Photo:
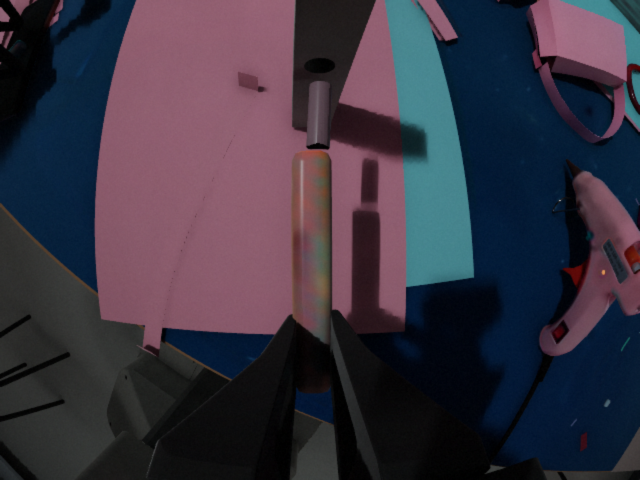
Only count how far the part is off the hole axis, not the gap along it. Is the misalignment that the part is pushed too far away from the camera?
Yes
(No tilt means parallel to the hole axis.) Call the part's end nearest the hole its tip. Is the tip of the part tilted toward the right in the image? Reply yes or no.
yes
